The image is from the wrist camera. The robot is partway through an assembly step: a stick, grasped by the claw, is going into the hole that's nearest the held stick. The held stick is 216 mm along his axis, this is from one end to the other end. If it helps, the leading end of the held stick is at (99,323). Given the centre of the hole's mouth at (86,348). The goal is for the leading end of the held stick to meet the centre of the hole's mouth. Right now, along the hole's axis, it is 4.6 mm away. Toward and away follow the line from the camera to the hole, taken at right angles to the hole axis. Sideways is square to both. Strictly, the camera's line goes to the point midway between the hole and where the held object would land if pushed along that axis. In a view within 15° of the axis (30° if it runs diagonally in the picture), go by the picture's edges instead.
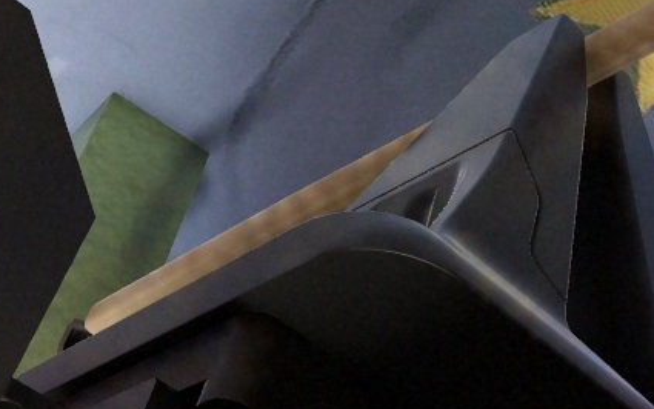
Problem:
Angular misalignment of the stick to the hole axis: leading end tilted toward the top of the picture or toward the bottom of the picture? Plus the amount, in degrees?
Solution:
up, 5 degrees
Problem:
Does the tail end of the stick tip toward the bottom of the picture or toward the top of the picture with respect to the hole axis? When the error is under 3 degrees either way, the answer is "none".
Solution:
down
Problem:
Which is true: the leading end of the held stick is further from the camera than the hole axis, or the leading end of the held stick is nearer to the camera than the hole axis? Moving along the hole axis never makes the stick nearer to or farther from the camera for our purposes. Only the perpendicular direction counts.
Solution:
further
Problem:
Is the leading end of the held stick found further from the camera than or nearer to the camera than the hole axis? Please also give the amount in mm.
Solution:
further, 2.8 mm
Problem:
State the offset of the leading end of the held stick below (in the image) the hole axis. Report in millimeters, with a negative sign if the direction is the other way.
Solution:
-2.4
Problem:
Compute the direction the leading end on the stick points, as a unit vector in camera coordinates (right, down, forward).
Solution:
[-0.67, 0.38, 0.64]
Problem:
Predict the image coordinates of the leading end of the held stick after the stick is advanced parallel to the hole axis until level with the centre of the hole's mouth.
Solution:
(88,331)
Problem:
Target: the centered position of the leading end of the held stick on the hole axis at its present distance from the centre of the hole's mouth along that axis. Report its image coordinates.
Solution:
(96,340)
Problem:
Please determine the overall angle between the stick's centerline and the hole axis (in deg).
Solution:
6 degrees
